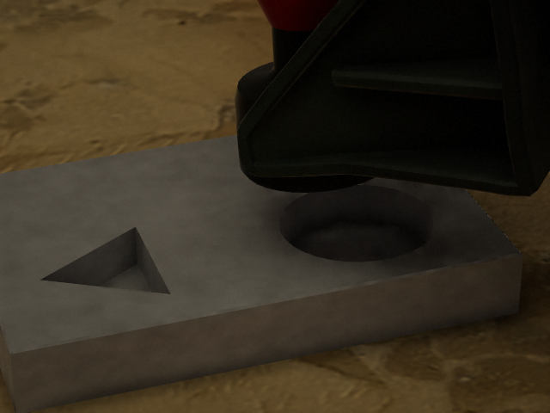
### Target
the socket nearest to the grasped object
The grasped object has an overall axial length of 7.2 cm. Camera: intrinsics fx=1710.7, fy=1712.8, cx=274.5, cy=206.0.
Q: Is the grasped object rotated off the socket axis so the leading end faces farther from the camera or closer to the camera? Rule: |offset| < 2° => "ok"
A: closer
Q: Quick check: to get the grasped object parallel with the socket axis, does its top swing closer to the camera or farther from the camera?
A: closer
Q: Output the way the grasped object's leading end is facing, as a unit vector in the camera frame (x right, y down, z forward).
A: [0.08, 0.90, 0.44]
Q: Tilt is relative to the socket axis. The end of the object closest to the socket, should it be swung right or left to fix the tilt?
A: It should be swung left.
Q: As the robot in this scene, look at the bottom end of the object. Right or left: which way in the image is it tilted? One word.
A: right
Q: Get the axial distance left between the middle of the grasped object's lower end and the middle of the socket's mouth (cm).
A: 1.9 cm
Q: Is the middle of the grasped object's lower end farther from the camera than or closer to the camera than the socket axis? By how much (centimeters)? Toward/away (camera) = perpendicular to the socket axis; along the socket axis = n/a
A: closer, 0.3 cm
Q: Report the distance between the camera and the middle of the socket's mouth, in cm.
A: 44.2 cm
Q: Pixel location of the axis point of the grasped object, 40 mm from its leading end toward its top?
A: [307, 10]
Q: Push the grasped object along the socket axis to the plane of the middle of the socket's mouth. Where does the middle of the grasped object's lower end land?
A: [318, 228]
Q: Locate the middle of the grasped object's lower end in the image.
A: [319, 162]
